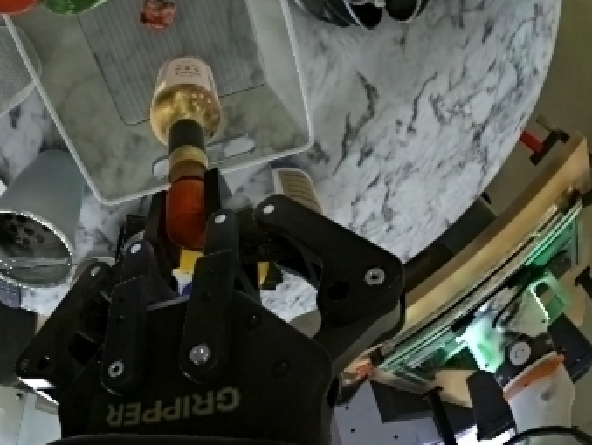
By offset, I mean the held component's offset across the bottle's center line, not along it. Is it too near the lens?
No
